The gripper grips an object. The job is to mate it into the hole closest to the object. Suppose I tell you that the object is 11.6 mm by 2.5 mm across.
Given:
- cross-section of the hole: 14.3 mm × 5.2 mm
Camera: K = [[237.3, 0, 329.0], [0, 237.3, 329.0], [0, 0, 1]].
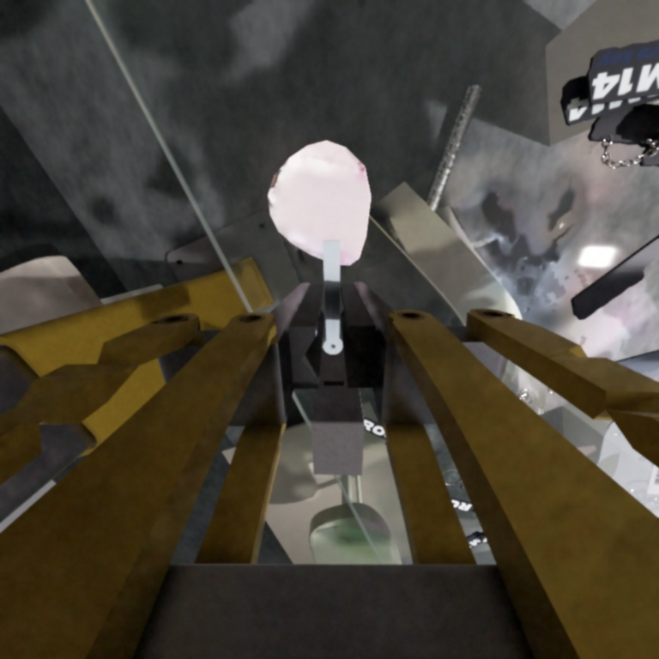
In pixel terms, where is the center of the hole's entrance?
(333, 383)
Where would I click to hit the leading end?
(333, 353)
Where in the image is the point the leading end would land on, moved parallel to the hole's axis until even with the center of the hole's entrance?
(333, 388)
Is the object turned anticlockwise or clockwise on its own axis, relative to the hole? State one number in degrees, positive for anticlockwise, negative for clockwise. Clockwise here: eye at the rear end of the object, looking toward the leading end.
1.4
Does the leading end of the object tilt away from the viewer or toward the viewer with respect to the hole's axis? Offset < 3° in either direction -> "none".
away
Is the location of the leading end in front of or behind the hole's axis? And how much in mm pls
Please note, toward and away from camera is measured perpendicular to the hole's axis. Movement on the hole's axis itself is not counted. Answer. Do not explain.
in front, 6 mm
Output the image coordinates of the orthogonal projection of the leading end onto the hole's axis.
(333, 348)
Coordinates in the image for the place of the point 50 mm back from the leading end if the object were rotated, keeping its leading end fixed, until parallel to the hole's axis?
(332, 270)
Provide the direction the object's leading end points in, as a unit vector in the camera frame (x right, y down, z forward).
[0.02, 0.87, 0.49]
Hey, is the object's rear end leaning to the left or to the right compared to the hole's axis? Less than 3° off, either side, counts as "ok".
ok
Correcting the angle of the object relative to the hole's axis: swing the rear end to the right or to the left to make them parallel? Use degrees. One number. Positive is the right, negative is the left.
0.1
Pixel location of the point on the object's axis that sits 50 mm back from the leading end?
(331, 273)
